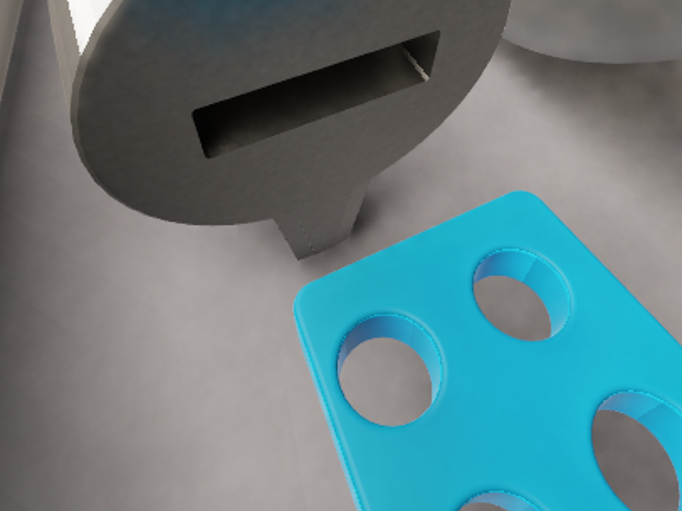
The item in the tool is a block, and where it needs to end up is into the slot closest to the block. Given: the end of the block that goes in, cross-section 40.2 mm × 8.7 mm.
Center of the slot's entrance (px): [326, 93]
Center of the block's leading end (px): [410, 247]
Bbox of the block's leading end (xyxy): [288, 181, 518, 317]
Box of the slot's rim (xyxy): [190, 29, 441, 160]
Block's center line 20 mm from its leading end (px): [499, 382]
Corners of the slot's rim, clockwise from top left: [190, 111], [441, 29], [429, 79], [206, 160]
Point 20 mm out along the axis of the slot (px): [382, 184]
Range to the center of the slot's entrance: 8.7 cm
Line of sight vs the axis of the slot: 54°
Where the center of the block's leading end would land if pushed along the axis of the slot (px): [324, 103]

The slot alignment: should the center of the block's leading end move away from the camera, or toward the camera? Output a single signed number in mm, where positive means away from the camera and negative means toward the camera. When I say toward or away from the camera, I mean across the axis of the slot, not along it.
-2.4

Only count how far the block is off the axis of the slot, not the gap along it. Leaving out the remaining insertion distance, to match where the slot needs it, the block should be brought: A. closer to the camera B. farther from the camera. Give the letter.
A

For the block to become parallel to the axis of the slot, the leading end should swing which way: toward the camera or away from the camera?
Toward

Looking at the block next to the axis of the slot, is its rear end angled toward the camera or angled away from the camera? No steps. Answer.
Toward

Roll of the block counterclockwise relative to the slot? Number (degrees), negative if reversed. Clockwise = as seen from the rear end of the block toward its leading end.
0

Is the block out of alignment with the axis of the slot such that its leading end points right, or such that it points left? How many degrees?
Left, 2°
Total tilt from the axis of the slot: 5°
